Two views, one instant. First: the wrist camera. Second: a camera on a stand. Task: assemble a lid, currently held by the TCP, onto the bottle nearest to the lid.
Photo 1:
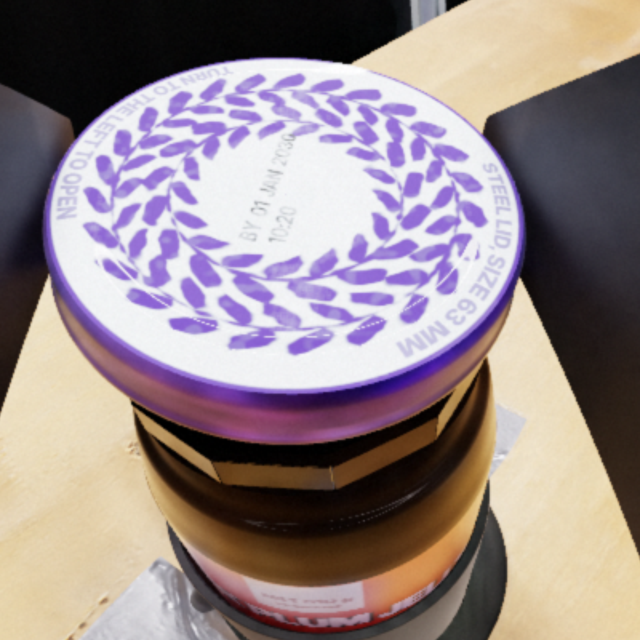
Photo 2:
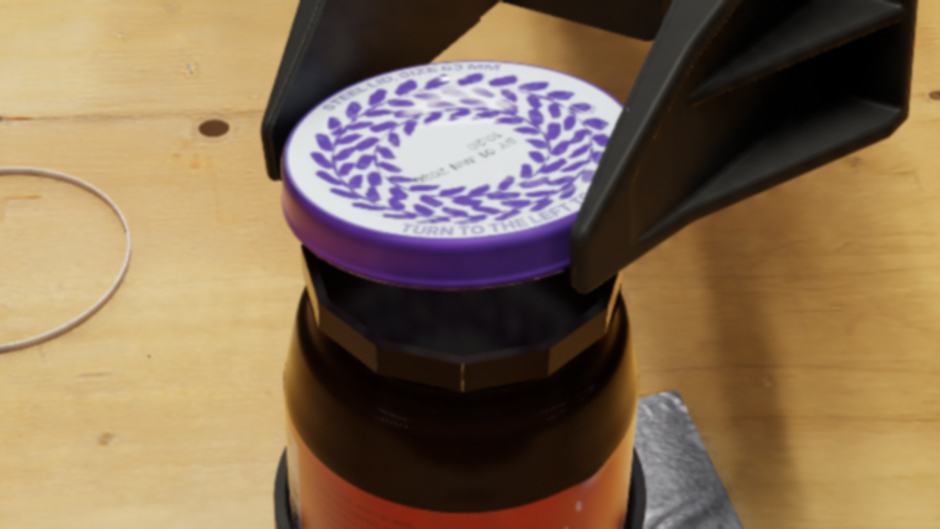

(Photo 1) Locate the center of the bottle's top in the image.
(295, 299)
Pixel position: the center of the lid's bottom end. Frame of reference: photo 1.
(283, 229)
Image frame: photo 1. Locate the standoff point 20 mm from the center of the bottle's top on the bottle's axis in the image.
(278, 201)
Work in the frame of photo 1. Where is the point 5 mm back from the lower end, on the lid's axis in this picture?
(284, 203)
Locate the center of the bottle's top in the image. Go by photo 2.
(463, 248)
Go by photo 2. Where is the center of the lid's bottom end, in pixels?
(464, 187)
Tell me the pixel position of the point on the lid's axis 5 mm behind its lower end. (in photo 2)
(463, 163)
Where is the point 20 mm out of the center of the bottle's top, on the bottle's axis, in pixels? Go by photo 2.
(465, 165)
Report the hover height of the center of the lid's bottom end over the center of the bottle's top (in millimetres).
14.9 mm
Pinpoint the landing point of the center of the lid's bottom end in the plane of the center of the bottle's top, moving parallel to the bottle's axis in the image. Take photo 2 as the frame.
(463, 248)
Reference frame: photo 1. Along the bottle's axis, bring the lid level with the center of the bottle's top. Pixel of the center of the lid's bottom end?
(295, 299)
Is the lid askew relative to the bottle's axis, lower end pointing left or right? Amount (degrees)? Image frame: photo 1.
left, 8°
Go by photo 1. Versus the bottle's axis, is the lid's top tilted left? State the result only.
no
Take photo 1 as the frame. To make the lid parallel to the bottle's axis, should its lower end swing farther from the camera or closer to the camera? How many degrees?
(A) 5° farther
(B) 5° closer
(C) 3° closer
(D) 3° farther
B
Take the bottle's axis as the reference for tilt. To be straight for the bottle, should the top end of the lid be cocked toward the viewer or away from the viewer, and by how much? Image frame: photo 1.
Away from the viewer, 5°
